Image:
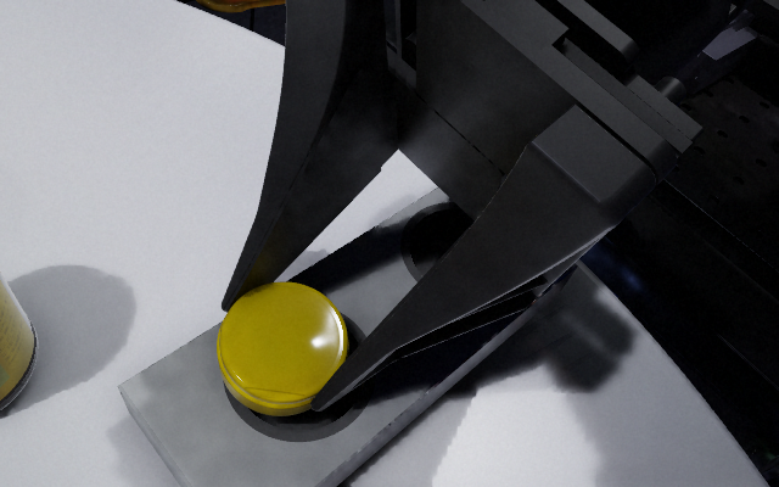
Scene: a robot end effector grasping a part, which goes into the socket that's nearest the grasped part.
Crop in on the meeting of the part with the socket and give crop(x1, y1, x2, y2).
crop(150, 187, 450, 487)
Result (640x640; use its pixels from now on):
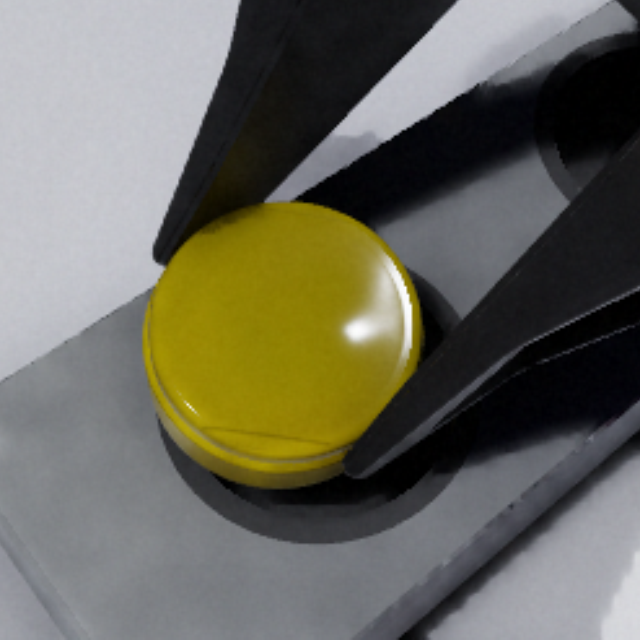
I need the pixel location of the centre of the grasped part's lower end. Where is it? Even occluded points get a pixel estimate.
(281, 357)
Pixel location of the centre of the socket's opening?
(322, 383)
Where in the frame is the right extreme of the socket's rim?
(459, 389)
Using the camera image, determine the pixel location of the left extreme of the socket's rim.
(180, 377)
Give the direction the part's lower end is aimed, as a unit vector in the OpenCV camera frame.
[-0.22, 0.49, 0.85]
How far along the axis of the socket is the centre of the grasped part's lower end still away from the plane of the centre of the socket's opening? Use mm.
4.0 mm
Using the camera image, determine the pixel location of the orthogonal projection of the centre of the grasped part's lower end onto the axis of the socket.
(323, 372)
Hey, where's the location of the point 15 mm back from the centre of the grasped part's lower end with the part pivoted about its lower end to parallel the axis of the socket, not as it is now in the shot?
(283, 309)
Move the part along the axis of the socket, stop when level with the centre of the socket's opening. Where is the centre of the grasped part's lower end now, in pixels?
(280, 369)
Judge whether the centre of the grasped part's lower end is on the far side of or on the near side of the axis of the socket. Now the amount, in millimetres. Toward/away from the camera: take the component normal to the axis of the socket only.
Far side, 2.1 mm
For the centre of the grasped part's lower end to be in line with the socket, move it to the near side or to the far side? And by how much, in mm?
Near side, 2.1 mm
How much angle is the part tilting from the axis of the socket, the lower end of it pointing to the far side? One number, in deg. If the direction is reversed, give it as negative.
7
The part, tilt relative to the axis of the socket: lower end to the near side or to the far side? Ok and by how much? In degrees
Far side, 7°
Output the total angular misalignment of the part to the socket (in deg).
8°
